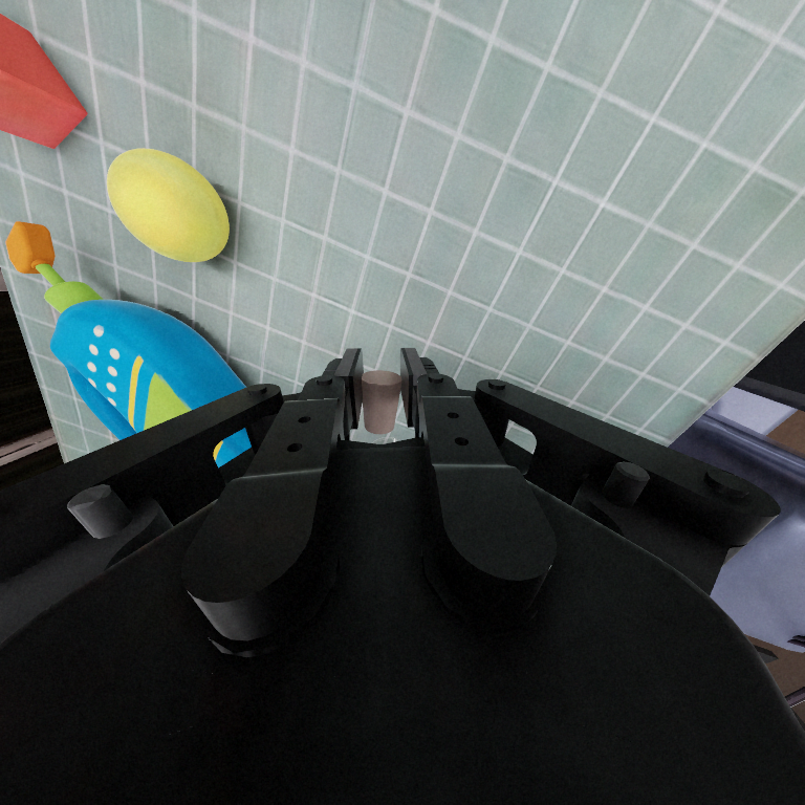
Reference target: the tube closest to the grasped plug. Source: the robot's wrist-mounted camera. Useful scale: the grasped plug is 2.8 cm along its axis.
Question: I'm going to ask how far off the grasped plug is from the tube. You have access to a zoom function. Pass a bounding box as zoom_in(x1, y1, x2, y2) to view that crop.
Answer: zoom_in(280, 340, 440, 500)
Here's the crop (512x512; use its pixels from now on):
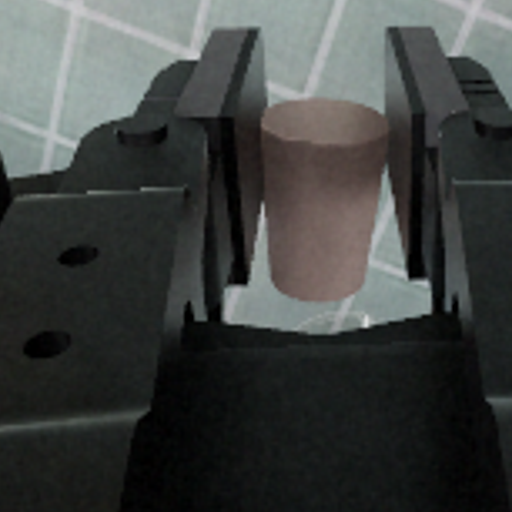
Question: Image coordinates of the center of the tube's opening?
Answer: [343, 340]
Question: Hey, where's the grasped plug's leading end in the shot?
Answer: [317, 278]
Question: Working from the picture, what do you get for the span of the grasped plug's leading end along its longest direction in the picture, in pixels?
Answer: 96 px
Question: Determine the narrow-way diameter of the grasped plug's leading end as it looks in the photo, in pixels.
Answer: 51 px
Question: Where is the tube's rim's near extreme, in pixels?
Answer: [345, 370]
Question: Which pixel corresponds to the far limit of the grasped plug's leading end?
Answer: [317, 254]
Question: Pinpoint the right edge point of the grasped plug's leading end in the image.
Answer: [365, 278]
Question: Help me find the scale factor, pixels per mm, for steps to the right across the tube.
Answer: 5.7
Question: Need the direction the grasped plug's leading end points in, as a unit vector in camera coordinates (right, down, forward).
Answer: [-0.08, 0.90, 0.44]
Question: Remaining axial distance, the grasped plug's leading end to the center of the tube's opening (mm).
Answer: 16 mm
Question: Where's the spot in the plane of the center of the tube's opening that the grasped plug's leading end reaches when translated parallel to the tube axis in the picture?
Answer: [322, 359]
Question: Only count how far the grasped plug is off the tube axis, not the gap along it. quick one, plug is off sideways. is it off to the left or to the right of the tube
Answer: to the left
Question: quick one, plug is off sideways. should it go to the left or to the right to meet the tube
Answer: to the right
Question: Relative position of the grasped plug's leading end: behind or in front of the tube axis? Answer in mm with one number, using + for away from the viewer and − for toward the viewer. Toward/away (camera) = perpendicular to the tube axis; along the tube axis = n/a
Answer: -5
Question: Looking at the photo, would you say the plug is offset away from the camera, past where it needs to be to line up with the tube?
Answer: No
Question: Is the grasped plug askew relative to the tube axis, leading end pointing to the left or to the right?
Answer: Left
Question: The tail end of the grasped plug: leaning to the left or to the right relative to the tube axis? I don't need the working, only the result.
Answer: Right
